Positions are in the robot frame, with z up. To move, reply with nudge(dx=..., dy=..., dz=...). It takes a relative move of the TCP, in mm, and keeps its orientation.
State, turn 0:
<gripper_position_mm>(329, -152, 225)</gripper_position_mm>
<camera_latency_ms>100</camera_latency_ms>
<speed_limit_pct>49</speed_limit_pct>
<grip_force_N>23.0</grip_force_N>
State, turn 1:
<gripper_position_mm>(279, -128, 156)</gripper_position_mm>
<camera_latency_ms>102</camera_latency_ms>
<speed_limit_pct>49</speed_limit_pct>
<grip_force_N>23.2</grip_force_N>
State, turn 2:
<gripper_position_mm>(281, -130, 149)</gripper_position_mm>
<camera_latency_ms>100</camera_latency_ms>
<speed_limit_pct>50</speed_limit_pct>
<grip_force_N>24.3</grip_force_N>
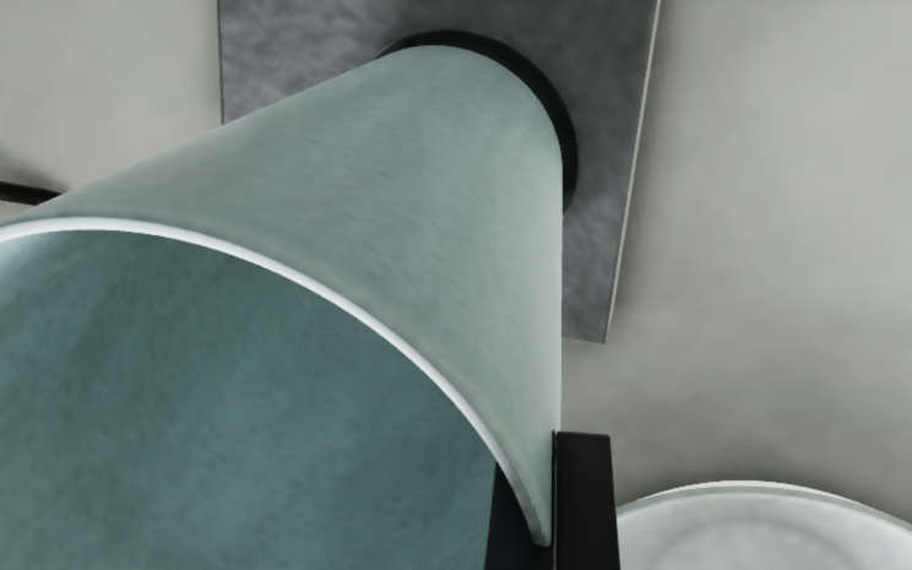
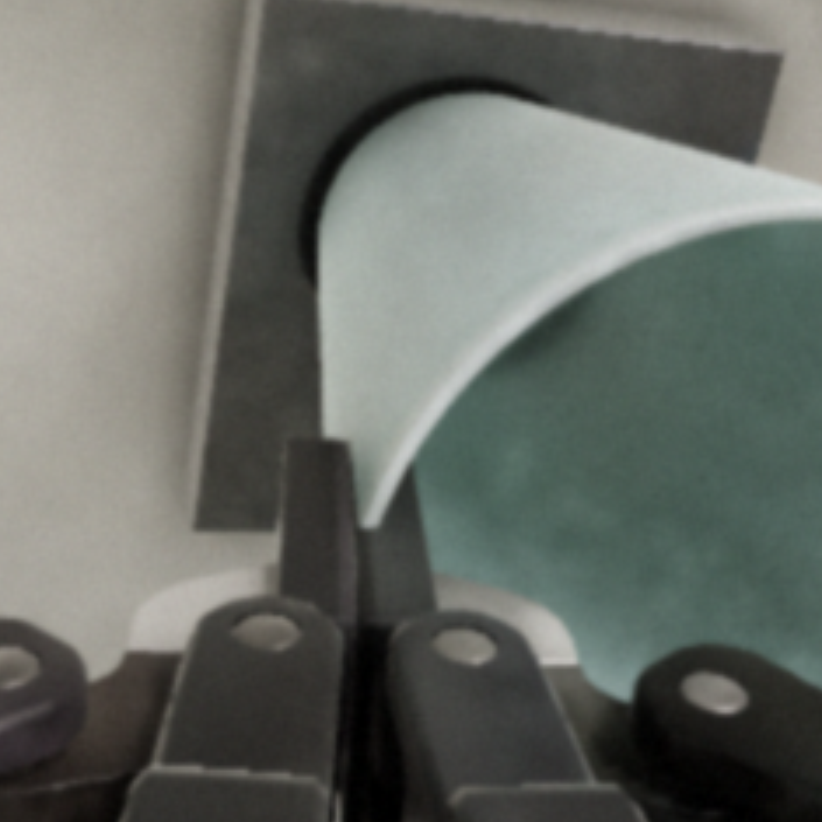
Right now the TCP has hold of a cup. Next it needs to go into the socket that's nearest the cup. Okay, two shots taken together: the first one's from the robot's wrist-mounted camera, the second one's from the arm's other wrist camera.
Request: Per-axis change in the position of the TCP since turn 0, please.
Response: (-48, 22, -76)
